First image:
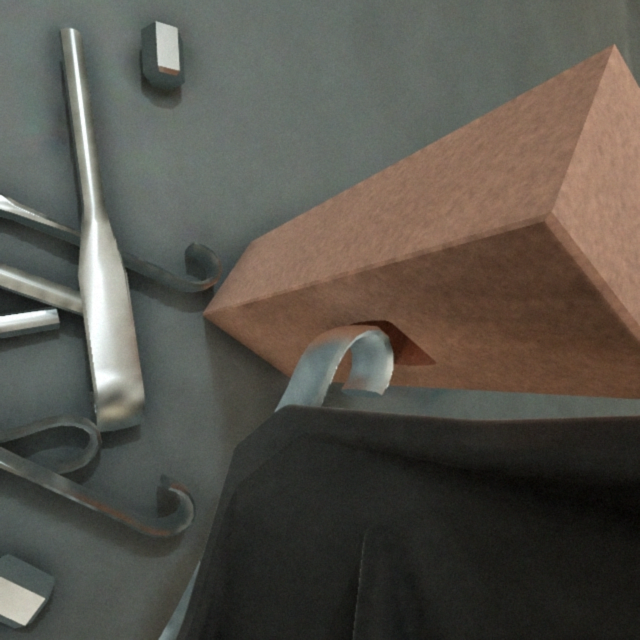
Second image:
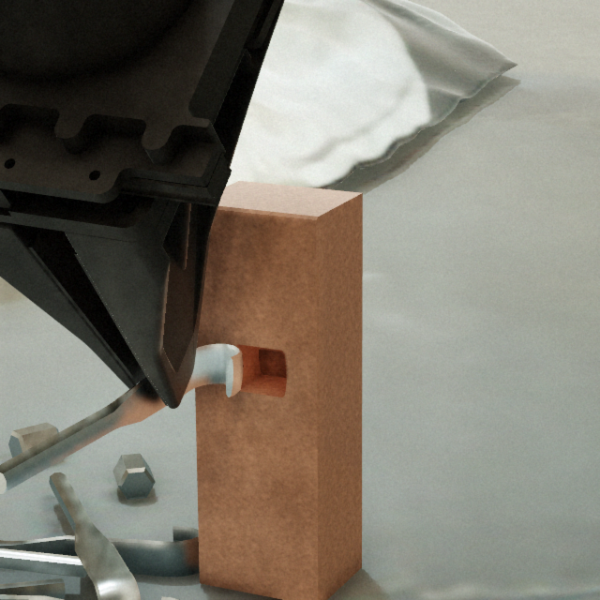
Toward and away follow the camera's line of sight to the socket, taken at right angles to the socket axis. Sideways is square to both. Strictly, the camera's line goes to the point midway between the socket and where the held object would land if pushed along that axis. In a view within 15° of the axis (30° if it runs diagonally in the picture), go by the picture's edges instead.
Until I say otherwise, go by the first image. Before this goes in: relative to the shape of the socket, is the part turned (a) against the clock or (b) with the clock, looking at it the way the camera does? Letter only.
b
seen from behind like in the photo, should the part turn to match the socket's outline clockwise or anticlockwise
anticlockwise
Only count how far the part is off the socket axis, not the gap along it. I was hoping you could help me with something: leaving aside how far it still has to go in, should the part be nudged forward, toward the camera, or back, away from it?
back
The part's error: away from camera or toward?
Toward the camera.
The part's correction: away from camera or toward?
Away from the camera.
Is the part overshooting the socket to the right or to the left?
left
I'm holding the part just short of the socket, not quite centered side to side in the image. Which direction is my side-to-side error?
Leftward.
